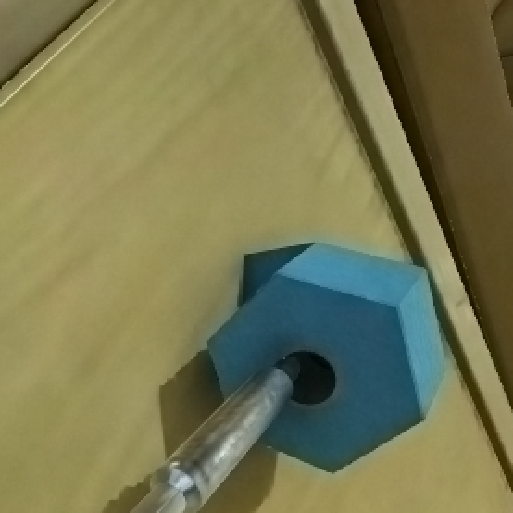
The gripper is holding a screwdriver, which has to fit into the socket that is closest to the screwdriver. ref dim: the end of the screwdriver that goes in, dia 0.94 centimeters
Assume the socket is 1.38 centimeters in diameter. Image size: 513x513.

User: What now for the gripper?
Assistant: Move the screwdriver 0.0030 m to the right and 0.0039 m toward the bottom of the picture. Then guide it straight in.
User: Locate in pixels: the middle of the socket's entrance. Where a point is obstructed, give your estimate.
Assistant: (305, 378)
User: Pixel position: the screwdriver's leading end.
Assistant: (295, 360)
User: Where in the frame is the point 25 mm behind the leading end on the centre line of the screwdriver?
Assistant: (255, 404)
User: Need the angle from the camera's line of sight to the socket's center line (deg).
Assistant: 29
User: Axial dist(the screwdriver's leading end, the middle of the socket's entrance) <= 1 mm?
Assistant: Yes
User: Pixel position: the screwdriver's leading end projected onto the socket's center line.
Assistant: (304, 378)
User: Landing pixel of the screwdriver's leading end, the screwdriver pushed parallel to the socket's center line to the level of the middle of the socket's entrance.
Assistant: (296, 360)
